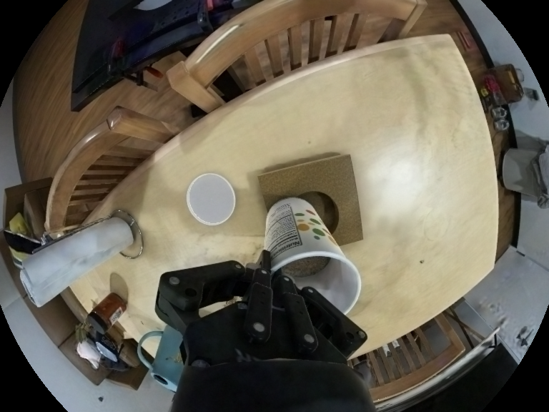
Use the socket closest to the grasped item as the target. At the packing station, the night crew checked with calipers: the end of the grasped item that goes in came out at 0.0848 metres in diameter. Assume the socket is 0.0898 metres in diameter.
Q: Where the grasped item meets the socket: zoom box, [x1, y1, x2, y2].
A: [210, 160, 400, 350]
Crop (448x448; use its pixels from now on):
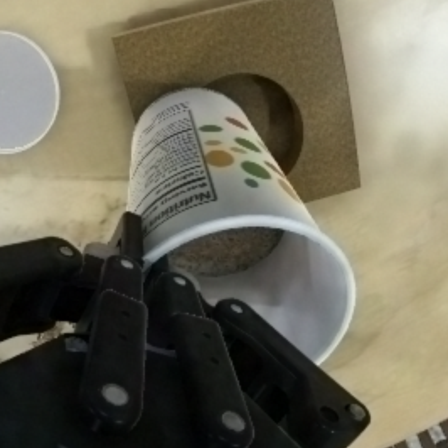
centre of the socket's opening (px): (242, 137)
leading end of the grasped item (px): (193, 148)
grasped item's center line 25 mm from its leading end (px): (196, 163)
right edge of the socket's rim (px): (303, 119)
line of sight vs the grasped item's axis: 22°
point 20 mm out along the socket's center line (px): (246, 147)
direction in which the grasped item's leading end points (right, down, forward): [-0.01, -0.28, 0.96]
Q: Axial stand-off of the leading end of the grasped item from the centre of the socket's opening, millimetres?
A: Can't tell exactly from this far: probably 0 to 31 mm. A closer look would settle it.
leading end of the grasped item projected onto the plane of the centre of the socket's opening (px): (192, 145)
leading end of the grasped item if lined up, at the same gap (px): (243, 140)
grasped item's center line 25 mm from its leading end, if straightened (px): (194, 161)
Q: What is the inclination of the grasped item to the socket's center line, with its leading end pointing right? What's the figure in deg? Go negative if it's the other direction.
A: -2
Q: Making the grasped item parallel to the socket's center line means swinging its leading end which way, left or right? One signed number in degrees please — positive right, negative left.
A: +2
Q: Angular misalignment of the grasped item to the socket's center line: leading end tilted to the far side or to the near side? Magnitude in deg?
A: 3° to the near side
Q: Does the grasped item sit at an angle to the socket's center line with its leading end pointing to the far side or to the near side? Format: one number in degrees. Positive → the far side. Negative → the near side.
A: -3
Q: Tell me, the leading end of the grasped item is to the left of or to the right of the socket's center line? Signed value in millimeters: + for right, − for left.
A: -34
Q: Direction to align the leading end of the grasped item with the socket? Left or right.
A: right
